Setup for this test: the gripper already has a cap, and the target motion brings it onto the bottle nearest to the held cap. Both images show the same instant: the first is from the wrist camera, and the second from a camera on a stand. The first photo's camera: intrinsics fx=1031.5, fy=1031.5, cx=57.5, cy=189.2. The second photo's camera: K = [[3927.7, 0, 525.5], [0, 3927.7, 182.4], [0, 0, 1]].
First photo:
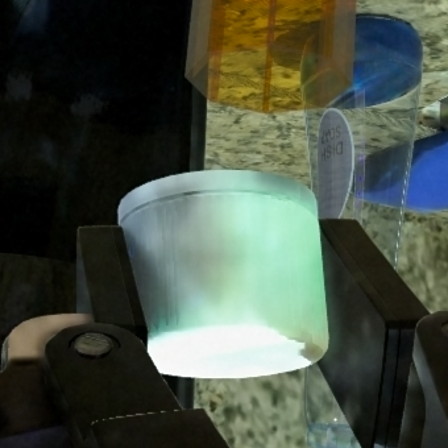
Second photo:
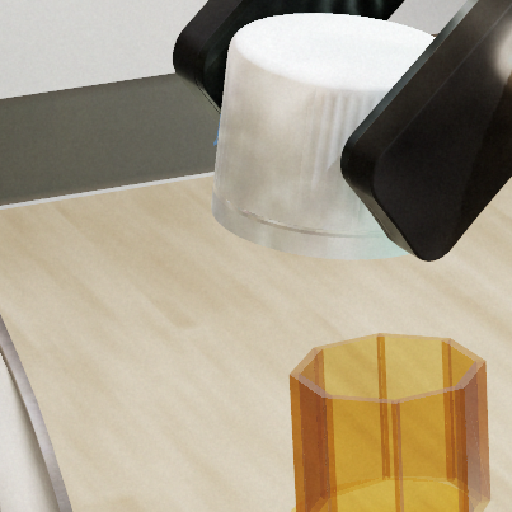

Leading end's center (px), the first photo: [215, 207]
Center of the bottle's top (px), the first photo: [267, 81]
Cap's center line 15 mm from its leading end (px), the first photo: [219, 296]
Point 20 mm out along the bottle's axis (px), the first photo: [258, 196]
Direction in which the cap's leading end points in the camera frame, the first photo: [0.02, -0.92, 0.39]
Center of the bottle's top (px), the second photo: [387, 367]
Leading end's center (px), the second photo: [327, 217]
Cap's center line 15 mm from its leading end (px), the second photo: [337, 113]
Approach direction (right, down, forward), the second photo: [0.03, 0.95, 0.32]
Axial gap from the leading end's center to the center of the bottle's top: 21.4 mm
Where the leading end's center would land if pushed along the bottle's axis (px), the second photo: [334, 364]
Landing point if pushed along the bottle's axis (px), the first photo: [226, 87]
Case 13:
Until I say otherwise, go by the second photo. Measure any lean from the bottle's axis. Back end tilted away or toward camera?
toward
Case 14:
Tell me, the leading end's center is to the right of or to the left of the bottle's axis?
Left
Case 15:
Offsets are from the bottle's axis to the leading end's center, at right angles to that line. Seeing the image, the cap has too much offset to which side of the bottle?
The left
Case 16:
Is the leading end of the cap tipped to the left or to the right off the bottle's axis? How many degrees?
8° left
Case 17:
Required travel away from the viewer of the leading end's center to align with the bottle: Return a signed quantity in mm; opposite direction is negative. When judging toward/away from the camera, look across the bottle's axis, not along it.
-1.9
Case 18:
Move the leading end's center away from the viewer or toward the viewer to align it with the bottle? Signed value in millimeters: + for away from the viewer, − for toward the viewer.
-1.9
